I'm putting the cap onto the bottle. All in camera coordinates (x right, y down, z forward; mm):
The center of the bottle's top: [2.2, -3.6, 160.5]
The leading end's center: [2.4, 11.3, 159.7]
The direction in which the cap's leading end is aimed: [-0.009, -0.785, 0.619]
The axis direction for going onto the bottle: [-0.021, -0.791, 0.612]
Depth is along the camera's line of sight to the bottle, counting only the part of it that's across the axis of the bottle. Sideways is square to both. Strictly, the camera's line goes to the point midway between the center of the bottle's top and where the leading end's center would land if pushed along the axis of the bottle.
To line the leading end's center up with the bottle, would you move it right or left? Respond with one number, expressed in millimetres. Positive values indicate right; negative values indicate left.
0
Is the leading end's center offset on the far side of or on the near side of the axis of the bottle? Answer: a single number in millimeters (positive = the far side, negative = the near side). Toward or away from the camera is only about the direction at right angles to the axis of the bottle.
+8
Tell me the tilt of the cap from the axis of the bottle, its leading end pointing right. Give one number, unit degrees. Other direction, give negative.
+1
